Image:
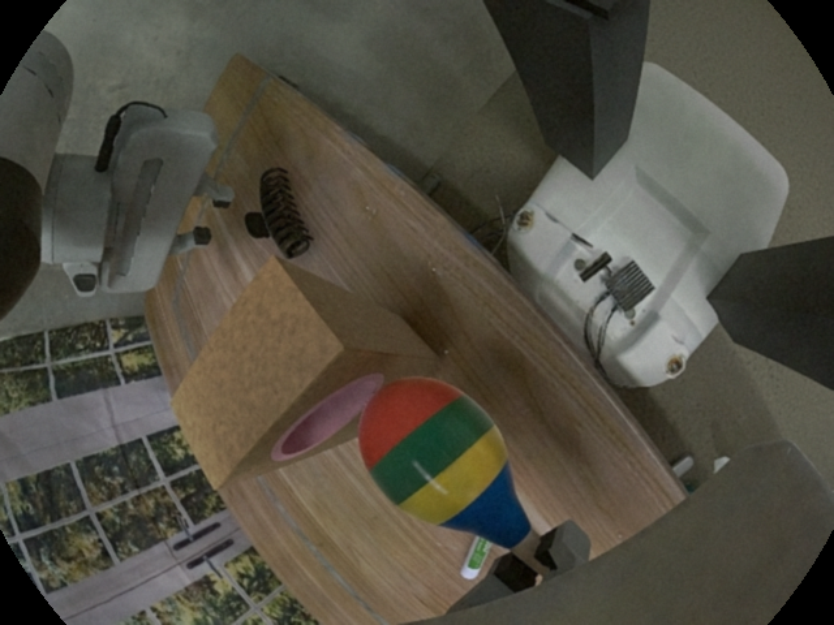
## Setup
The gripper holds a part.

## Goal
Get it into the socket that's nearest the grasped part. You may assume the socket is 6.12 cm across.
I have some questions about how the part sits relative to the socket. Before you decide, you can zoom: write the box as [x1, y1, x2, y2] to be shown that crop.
[220, 230, 610, 620]
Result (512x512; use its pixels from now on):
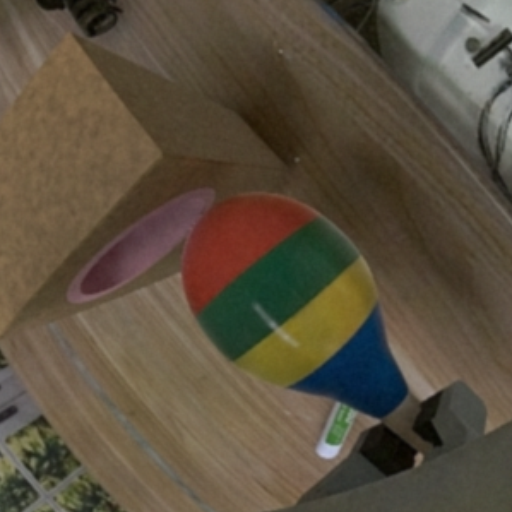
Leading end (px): (208,211)
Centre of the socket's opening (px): (144,249)
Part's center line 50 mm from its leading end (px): (307,319)
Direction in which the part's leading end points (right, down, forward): [-0.66, -0.65, 0.37]
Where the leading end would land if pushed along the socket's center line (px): (193,193)
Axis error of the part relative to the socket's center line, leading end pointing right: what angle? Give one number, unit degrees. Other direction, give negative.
0
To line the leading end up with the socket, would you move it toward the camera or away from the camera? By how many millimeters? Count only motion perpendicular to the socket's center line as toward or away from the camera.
Hard to tell from this view: somewhere between 15.0 mm away and 27.0 mm away. A closer look or another angle would help.
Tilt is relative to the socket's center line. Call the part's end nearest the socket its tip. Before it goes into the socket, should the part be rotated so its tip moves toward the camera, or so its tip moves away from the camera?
It should be rotated so its tip moves toward the camera.
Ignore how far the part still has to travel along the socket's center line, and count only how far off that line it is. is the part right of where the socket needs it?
yes
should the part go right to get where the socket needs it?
no
